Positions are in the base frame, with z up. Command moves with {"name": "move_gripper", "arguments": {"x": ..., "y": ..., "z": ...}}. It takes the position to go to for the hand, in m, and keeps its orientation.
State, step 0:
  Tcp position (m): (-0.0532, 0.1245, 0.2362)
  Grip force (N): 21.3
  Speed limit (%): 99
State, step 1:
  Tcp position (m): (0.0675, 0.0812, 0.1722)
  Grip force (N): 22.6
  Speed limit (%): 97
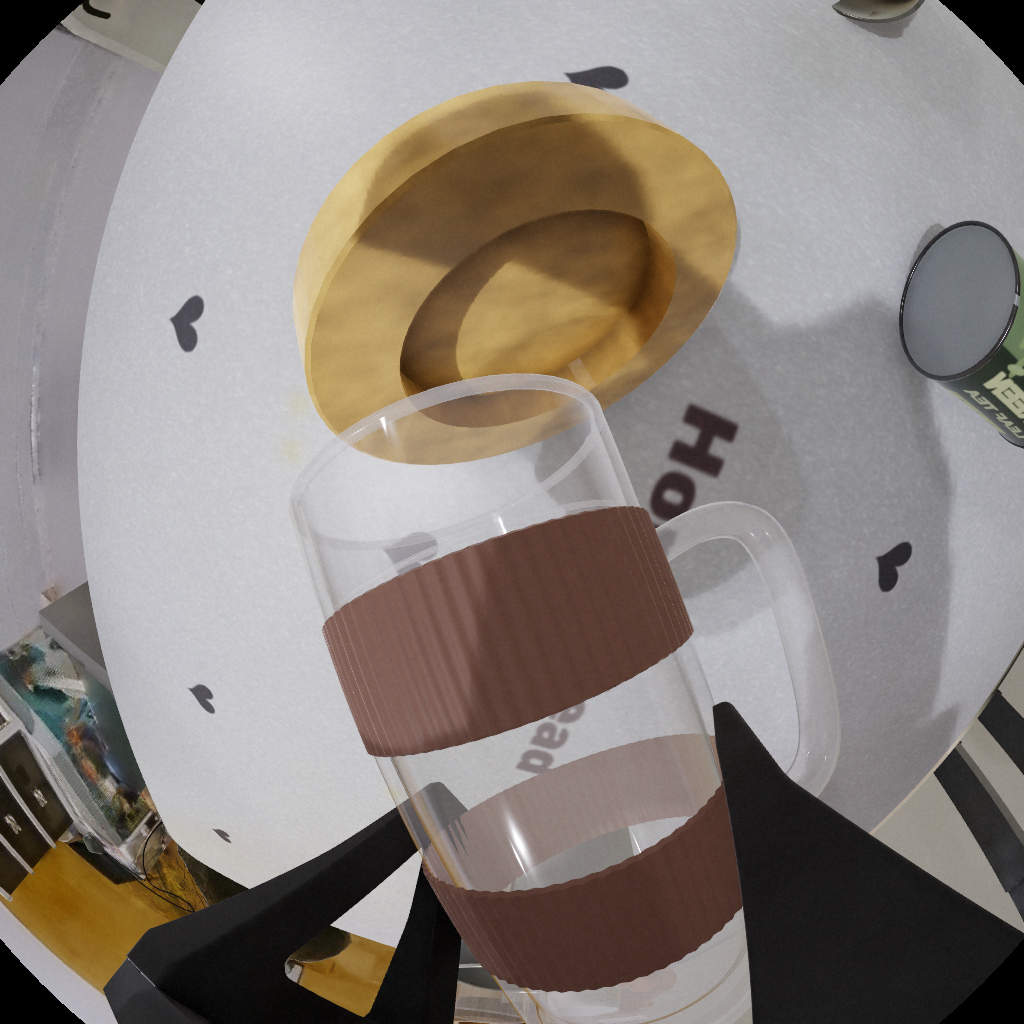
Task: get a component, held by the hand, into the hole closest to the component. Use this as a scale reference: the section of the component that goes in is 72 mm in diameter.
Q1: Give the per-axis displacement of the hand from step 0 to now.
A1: (0.1207, -0.0433, -0.0640)
